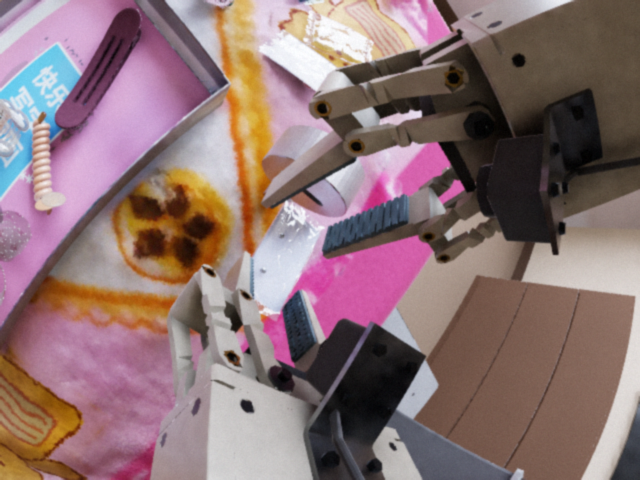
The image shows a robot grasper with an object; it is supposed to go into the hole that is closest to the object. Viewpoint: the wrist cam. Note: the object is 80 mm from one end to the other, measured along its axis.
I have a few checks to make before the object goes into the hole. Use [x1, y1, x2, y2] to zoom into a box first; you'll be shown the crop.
[200, 120, 410, 330]
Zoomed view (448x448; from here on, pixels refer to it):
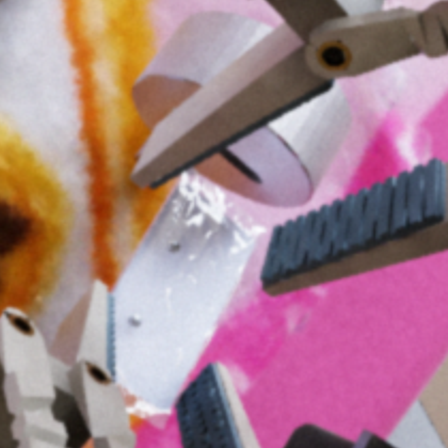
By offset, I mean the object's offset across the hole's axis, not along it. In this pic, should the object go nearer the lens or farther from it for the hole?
Nearer
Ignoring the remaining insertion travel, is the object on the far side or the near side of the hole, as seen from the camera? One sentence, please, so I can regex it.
It is on the far side.
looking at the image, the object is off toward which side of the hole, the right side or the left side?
the right side
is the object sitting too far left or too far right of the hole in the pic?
too far right
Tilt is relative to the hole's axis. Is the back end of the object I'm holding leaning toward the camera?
Yes.
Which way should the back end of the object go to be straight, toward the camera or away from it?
Away from the camera, by 10°.
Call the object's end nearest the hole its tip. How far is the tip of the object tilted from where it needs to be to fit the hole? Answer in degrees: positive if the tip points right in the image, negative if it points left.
-2°
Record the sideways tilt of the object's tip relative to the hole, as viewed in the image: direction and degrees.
Left, 2°
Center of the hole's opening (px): [218, 147]
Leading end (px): [228, 196]
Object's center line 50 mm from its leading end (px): [158, 319]
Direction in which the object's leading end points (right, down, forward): [0.42, -0.81, 0.40]
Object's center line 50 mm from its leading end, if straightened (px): [151, 319]
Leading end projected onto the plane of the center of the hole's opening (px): [237, 183]
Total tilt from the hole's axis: 10°
